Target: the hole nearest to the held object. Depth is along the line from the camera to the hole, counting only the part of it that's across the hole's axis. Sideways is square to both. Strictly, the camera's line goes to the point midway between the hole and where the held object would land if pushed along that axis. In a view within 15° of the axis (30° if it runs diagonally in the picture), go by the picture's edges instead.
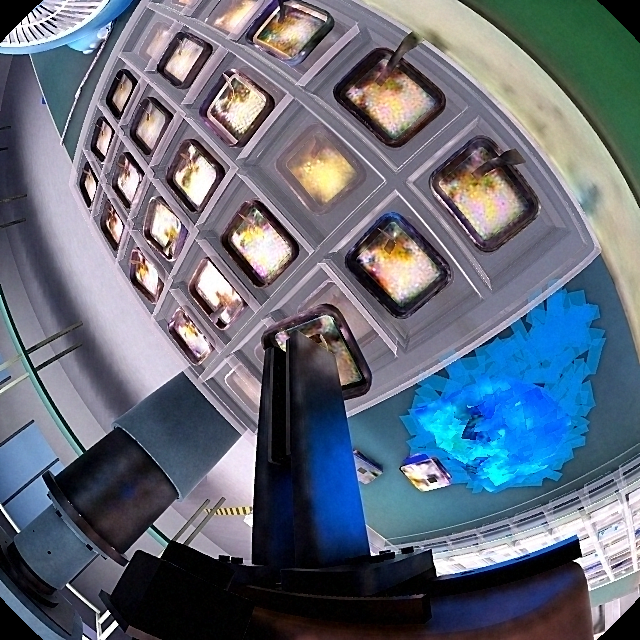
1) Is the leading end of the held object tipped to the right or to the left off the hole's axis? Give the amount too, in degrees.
8.5° left

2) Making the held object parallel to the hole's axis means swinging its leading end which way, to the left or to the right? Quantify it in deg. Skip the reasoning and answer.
8.5° right

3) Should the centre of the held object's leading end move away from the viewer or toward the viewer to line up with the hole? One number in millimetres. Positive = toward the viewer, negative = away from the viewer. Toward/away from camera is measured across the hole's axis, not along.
-8.1

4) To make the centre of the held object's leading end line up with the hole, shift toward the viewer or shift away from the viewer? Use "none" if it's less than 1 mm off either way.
away

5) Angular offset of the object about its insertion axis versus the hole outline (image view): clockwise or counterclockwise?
clockwise

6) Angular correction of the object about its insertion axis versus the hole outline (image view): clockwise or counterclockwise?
counterclockwise
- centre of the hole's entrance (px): (327,335)
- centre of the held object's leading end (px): (319,354)
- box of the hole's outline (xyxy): [264, 262, 398, 394]
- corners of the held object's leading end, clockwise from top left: (262,326), (335,297), (377,380), (307,399)
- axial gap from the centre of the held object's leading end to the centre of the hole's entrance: 27.4 mm
